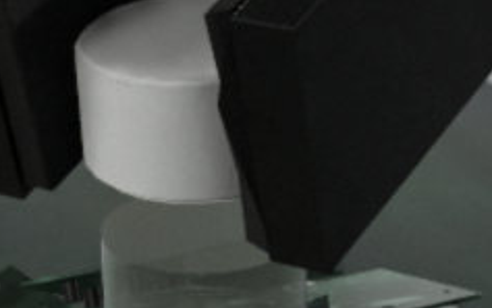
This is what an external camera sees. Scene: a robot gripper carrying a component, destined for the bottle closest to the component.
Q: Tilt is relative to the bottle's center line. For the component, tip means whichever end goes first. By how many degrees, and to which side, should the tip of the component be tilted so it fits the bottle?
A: 2° to the left
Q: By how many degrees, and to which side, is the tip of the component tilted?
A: 2° to the right
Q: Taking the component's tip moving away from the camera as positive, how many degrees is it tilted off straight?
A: 2°
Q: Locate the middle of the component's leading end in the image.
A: x=202, y=155
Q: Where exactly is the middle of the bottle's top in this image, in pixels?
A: x=202, y=227
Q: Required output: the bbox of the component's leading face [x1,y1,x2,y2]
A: [84, 107, 321, 208]
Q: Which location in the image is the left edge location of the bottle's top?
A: x=99, y=230
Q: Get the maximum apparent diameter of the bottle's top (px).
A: 206 px
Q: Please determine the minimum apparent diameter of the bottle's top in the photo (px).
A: 87 px
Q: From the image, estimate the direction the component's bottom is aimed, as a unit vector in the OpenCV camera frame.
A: [0.08, 0.89, 0.44]
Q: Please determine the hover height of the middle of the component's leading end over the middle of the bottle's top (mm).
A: 8 mm
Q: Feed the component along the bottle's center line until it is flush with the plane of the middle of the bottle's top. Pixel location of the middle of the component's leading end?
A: x=204, y=227
